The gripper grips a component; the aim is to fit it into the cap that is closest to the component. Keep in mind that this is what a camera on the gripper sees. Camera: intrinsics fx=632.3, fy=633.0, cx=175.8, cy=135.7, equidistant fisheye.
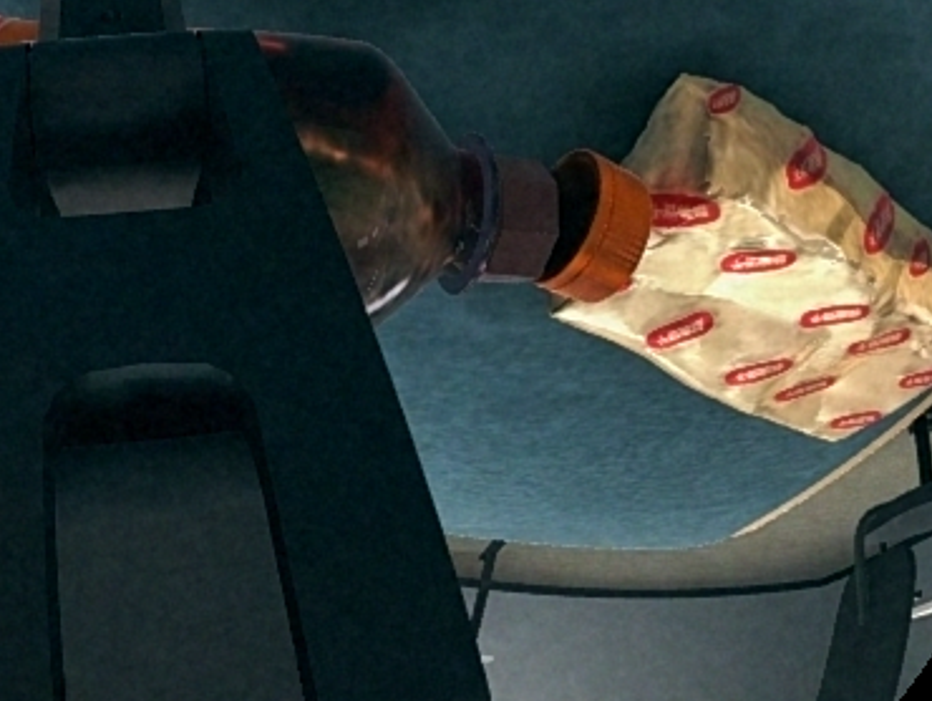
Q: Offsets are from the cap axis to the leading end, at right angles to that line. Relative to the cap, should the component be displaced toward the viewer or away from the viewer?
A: Away from the viewer
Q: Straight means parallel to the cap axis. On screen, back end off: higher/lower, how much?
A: Lower, 15°
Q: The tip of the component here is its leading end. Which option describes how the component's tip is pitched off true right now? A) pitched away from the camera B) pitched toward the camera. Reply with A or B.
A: A
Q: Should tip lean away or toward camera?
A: toward
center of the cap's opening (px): (558, 215)
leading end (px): (529, 223)
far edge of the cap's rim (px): (533, 205)
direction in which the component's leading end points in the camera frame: [0.99, 0.13, -0.09]
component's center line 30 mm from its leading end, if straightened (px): (402, 167)
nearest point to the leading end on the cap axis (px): (527, 201)
